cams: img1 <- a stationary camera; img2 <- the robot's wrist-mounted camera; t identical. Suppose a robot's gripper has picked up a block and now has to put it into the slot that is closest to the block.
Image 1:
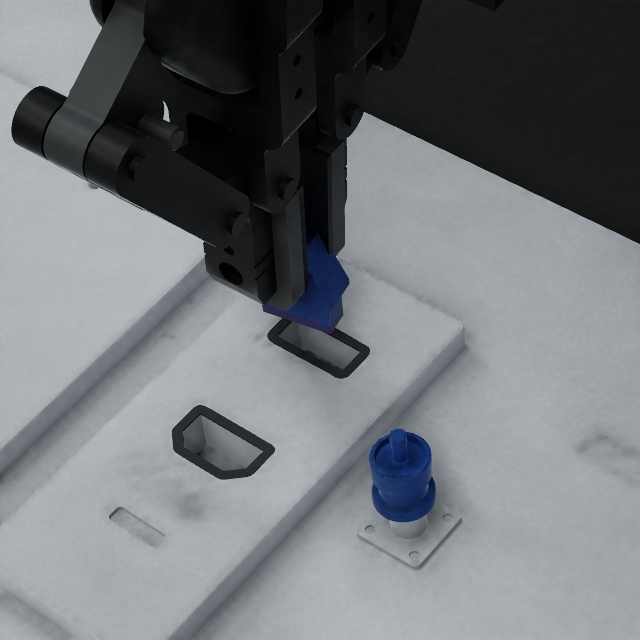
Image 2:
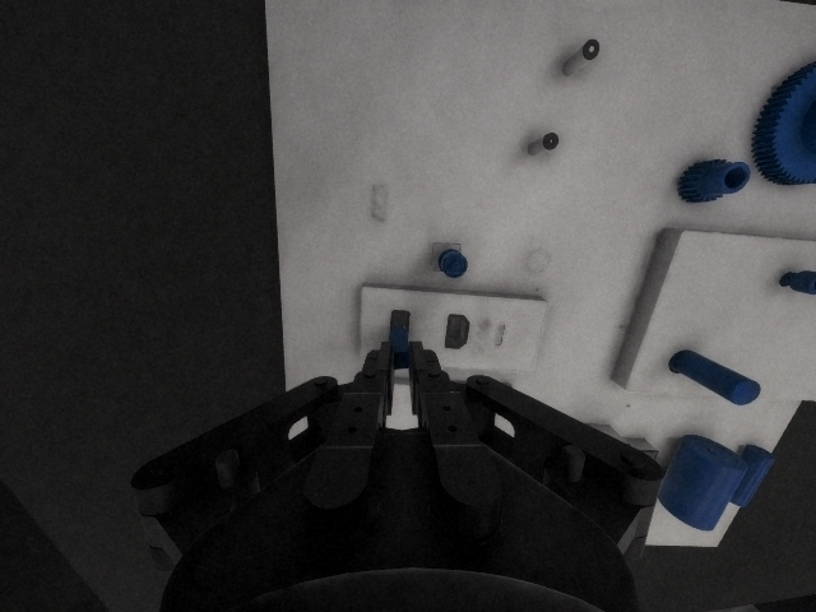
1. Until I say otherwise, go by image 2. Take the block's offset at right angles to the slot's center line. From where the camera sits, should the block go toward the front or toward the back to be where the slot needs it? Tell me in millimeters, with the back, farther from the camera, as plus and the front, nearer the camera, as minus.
-3.2 mm
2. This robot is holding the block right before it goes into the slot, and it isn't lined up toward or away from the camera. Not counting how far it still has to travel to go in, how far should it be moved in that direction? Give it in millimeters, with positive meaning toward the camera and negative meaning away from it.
+3.2 mm
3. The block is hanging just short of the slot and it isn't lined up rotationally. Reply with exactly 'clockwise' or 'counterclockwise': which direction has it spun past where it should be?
counterclockwise
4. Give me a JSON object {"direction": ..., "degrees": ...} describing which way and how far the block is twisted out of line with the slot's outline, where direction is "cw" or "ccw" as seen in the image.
{"direction": "ccw", "degrees": 11}
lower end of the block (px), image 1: (303, 313)
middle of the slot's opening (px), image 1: (318, 343)
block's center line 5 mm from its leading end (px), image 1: (301, 299)
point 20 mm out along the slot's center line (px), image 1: (311, 286)
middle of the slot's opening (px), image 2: (399, 328)
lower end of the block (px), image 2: (400, 338)
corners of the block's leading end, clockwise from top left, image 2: (392, 325), (403, 324), (407, 351), (396, 352)
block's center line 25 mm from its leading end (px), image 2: (401, 358)
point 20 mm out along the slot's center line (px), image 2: (399, 341)
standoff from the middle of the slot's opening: 9.2 mm
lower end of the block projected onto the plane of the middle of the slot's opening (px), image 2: (400, 333)
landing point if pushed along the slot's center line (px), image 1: (306, 339)
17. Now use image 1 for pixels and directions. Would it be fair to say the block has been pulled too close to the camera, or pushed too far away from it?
pushed
